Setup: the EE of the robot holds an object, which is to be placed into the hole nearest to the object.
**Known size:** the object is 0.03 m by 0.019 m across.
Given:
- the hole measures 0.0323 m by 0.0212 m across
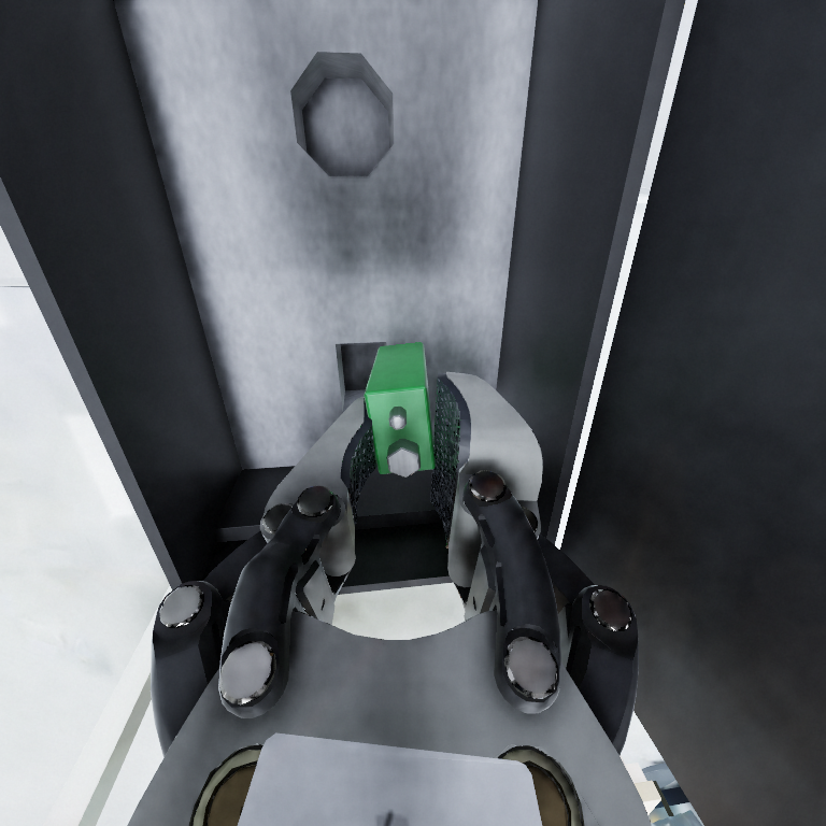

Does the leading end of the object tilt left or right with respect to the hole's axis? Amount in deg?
7° right
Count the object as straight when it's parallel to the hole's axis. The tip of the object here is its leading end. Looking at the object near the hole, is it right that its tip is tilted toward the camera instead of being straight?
No
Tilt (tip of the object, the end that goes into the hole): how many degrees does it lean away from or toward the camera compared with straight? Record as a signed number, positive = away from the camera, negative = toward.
2°
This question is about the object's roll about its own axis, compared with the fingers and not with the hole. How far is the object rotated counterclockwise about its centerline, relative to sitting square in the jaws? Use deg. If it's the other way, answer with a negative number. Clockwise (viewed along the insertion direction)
7
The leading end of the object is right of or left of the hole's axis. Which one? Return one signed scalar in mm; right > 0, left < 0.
17.8
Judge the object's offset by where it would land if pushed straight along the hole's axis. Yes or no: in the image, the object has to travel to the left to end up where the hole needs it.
Yes
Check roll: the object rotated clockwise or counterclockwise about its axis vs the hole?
counterclockwise
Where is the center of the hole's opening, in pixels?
(363, 378)
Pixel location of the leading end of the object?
(405, 377)
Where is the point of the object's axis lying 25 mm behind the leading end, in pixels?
(403, 401)
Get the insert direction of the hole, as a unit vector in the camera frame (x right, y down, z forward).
[-0.11, -0.47, 0.88]
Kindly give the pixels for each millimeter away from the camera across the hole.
2.1
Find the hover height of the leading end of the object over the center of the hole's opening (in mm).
2.8
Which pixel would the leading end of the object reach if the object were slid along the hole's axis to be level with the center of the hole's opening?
(404, 374)
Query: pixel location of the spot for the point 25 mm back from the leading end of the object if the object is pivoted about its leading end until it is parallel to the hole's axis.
(411, 402)
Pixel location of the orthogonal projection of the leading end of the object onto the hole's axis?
(363, 381)
